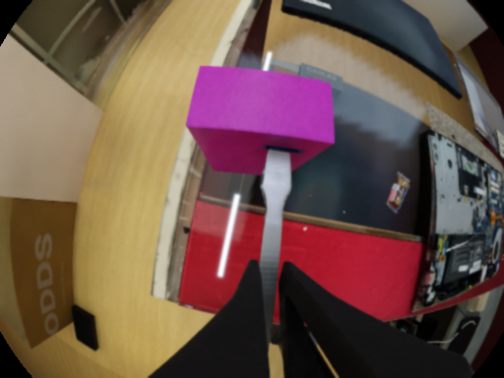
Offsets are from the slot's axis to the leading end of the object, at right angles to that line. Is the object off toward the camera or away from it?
toward

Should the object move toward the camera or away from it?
away

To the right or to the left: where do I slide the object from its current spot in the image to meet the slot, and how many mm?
To the right, 2.0 mm
